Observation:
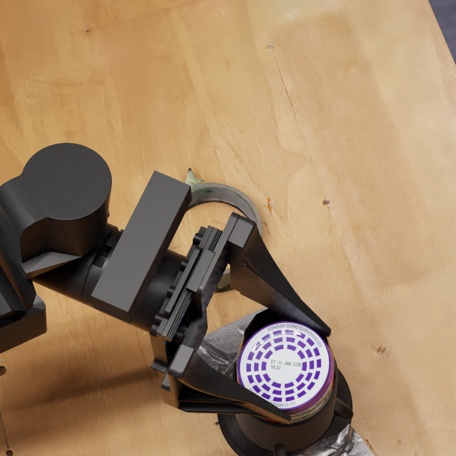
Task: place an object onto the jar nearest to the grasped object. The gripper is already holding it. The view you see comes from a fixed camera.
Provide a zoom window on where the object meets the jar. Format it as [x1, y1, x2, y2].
[110, 226, 340, 456]
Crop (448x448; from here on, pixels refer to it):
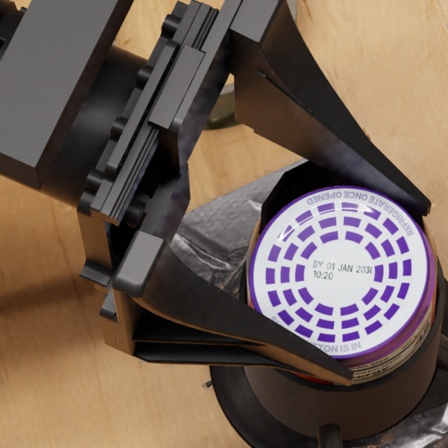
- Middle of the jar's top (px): (341, 228)
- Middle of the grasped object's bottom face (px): (342, 279)
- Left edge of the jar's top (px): (258, 229)
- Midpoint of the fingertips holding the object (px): (392, 290)
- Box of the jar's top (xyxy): [259, 154, 422, 305]
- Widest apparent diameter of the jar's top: 165 px
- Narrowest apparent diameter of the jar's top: 151 px
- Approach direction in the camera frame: [0.04, 0.44, 0.90]
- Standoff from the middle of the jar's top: 10.7 mm
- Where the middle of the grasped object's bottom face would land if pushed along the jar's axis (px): (343, 290)
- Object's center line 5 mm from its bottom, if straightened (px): (342, 274)
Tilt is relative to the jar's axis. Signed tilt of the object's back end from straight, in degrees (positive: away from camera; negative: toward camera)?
-2°
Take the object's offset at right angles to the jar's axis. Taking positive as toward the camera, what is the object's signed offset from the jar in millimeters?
+23.9 mm
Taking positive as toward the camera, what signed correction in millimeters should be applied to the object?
-23.9 mm
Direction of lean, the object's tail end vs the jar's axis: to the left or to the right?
Left
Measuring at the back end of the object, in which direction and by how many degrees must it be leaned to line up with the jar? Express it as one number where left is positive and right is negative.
-10°
